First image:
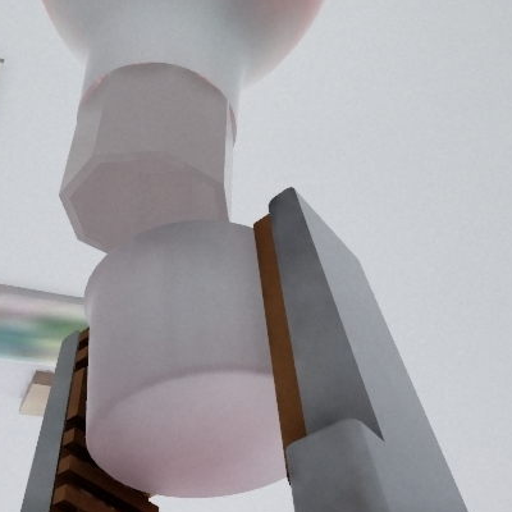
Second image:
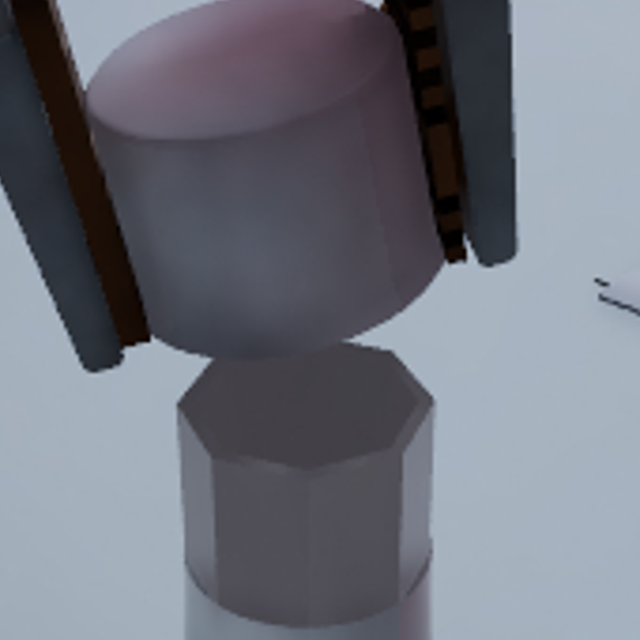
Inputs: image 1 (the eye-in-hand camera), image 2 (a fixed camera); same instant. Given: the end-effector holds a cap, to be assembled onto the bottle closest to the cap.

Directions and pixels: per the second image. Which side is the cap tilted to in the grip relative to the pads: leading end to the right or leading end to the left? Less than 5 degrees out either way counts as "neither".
neither
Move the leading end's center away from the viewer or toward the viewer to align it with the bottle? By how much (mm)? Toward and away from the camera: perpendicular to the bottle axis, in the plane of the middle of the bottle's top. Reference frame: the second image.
11.9 mm toward
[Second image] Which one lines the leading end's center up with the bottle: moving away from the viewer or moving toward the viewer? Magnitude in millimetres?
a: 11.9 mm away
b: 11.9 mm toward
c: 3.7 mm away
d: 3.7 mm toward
b
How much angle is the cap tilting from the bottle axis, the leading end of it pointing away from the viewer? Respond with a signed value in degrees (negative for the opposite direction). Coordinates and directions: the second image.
2.0
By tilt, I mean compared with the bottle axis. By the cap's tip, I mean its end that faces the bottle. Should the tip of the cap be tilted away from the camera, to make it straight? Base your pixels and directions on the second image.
No
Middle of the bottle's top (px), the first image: (145, 213)
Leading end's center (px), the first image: (194, 304)
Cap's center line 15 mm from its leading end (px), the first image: (205, 392)
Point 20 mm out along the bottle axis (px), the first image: (128, 335)
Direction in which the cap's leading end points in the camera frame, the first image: [-0.06, -0.71, 0.70]
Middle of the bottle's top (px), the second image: (306, 402)
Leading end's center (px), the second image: (287, 263)
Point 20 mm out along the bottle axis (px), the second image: (304, 216)
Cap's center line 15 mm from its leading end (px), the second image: (256, 129)
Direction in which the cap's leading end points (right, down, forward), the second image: [0.19, 0.79, 0.58]
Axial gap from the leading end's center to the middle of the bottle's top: 8.4 mm
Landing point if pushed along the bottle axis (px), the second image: (289, 335)
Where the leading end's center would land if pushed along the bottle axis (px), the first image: (198, 258)
